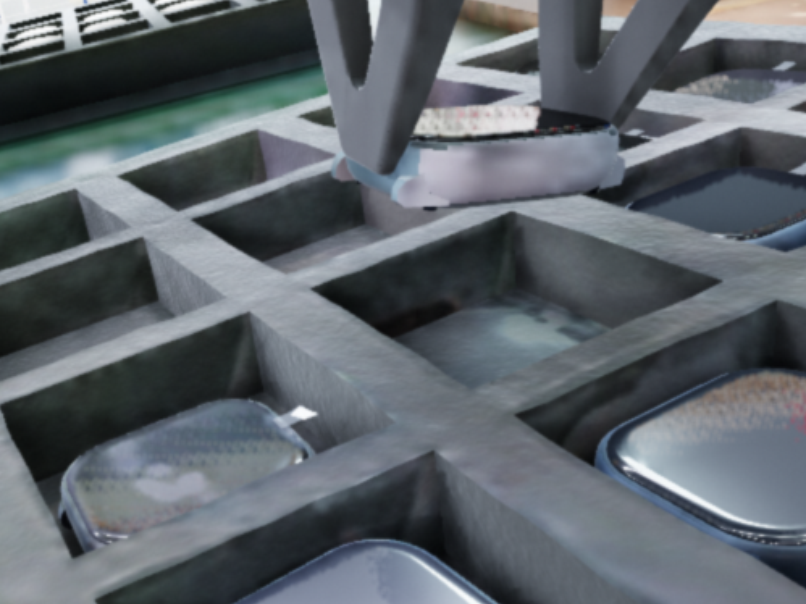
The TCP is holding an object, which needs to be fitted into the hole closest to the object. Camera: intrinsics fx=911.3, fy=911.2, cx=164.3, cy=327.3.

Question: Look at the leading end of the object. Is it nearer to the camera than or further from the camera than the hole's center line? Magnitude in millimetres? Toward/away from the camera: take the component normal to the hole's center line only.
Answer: 2.8 mm nearer
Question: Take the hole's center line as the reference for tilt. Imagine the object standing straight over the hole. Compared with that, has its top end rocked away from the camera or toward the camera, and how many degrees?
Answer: Away from the camera, 8 degrees.
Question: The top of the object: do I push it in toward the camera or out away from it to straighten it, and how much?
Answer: In toward the camera, 8 degrees
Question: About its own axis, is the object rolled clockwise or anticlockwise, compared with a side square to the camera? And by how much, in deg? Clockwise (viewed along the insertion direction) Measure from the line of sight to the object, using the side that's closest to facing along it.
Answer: 35 degrees anticlockwise
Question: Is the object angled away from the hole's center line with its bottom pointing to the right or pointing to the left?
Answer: Left
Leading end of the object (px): (471, 191)
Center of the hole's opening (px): (496, 285)
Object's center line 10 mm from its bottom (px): (475, 140)
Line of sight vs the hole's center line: 64 degrees
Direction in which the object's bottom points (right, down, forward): [0.03, 0.93, 0.35]
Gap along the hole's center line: 22.4 mm
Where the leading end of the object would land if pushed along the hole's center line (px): (479, 293)
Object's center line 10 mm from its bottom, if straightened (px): (467, 142)
